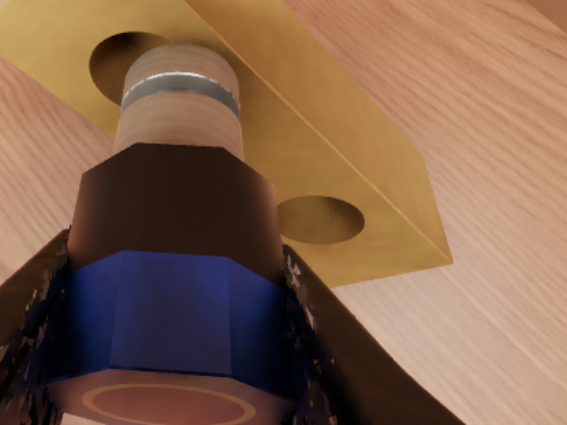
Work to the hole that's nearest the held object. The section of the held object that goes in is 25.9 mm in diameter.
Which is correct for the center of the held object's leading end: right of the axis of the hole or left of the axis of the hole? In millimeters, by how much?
Right, 9 mm
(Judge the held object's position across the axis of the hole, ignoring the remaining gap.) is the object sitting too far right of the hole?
yes
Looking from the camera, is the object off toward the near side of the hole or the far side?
Near side
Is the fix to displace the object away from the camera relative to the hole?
Yes
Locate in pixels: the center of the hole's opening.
(143, 75)
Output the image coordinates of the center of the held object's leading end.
(181, 82)
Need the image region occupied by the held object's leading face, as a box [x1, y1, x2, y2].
[126, 40, 236, 118]
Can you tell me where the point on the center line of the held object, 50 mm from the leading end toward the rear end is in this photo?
(171, 309)
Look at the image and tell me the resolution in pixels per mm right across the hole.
4.1
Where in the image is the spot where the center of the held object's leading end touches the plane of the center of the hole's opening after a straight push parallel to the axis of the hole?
(182, 75)
